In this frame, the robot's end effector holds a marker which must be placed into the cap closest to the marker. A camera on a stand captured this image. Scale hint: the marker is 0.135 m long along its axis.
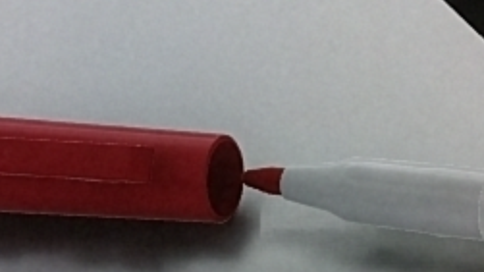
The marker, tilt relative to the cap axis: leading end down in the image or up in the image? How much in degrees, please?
up, 2 deg

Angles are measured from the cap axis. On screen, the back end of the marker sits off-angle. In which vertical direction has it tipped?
Down

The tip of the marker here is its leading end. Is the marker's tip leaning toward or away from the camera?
It's leaning away from the camera.

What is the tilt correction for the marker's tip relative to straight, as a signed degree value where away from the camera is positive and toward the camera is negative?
-5°
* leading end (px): x=243, y=177
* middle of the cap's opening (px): x=224, y=178
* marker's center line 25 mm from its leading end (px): x=422, y=197
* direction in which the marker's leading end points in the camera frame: [-0.85, -0.10, 0.52]
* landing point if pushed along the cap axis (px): x=224, y=176
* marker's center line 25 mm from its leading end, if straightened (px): x=430, y=189
